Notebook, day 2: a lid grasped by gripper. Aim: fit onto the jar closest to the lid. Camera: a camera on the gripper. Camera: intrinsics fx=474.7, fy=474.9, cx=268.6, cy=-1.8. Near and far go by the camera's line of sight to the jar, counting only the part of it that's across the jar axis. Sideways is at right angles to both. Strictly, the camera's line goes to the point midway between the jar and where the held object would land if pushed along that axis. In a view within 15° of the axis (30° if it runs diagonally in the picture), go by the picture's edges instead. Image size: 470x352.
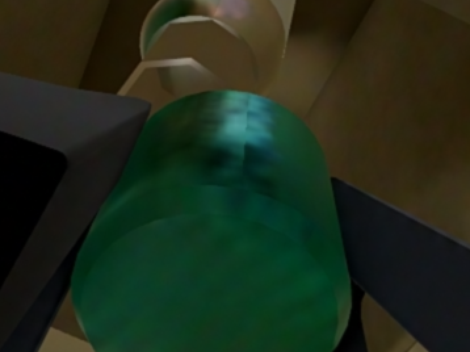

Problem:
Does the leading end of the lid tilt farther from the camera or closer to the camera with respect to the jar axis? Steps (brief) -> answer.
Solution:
Leading end at (227, 181)
20 mm back along its center line: (216, 297)
If it were straight, that would be at (195, 303)
The difference has a component of 11.8 px closer to the camera
At about 6.12 px/mm, that's 11.8 / 6.12 = 1.9 mm
Its back end leans asin(1.9 / 20) = 5° that way, so its leading end points farther from the camera
Final answer: Farther

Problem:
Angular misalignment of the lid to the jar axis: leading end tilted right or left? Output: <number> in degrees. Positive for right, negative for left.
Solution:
-5

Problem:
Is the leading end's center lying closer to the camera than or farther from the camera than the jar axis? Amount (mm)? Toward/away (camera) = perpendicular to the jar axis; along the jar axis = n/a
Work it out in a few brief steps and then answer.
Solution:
Leading end at (227, 181), jar at (178, 114)
Gap along the axis ≈ 22.2 mm
Pushed straight on, it lands at (248, 102)
Its miss has a component of 35.1 px closer to the camera
Scale that way ≈ 4.17 px/mm
Offset = 35.1 / 4.17 = 8.4 mm
Final answer: 8.4 mm closer
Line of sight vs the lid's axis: 38°
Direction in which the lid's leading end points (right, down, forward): [-0.02, -0.29, 0.96]
